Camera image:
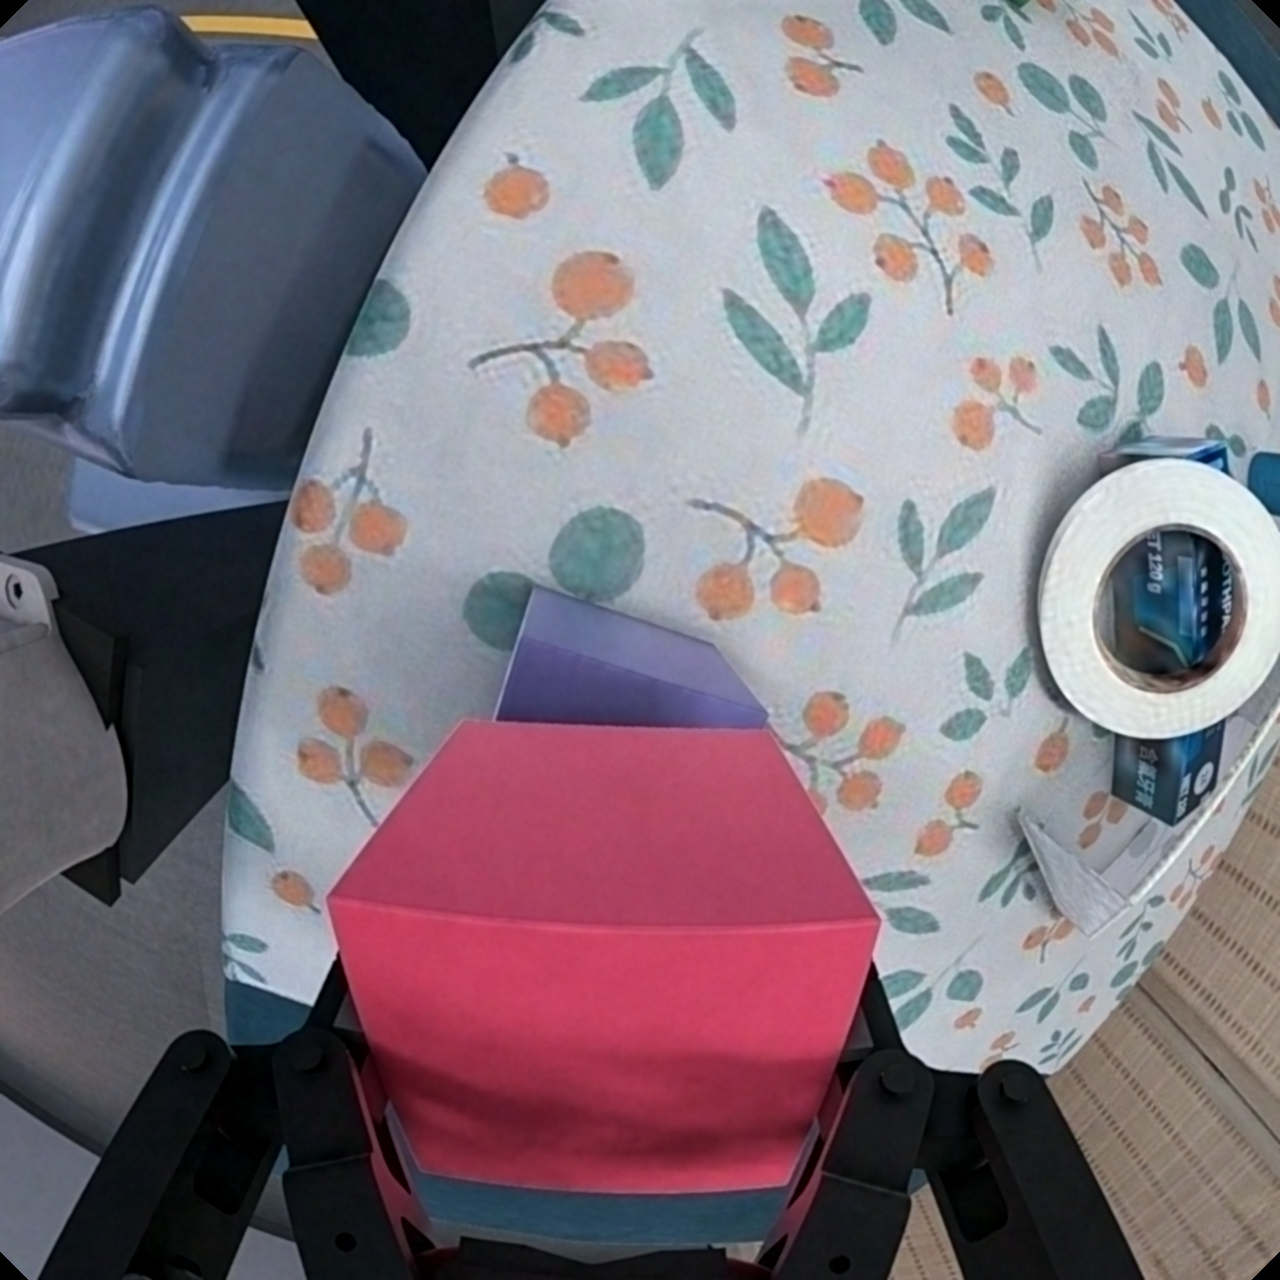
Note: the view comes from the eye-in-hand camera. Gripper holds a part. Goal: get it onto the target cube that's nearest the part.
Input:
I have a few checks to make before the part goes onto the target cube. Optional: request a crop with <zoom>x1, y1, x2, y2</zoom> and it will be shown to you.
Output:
<zoom>160, 500, 940, 1280</zoom>
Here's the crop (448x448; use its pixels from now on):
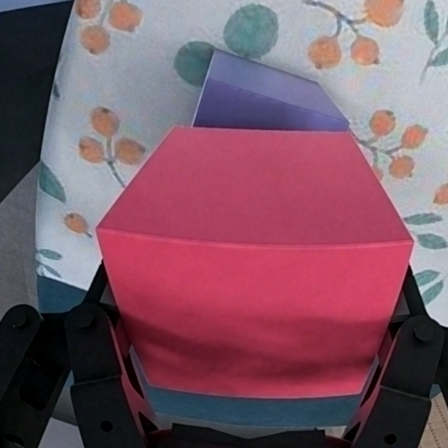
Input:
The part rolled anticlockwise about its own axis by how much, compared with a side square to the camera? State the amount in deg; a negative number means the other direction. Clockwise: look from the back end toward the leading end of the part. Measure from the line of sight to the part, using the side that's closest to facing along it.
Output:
+1.9
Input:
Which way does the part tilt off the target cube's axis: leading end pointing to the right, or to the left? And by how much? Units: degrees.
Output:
Right, 5.4 deg
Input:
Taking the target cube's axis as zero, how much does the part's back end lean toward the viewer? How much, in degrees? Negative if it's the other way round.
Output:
+4.4
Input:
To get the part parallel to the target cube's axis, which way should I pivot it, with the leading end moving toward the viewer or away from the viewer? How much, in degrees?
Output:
Toward, 4.4 deg
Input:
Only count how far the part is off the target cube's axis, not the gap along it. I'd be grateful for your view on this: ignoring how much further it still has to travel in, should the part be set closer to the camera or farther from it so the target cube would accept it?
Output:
closer
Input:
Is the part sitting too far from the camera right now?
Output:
Yes
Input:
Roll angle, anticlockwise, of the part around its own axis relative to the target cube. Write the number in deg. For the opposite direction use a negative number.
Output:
+17.9
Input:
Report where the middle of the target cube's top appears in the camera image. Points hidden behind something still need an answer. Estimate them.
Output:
[257, 167]
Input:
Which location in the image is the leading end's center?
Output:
[259, 207]
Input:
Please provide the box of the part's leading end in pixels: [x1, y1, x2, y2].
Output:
[173, 125, 350, 267]
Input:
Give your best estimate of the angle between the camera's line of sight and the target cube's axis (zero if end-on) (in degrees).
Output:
30.0 deg
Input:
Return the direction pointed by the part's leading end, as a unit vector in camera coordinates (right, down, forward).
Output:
[-0.01, -0.21, 0.98]
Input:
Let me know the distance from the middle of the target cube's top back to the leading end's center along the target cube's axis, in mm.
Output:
28 mm
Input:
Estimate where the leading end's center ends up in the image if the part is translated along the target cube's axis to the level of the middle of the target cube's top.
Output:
[256, 174]
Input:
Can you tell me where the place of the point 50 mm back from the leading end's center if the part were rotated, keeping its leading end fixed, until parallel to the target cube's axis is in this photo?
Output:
[271, 298]
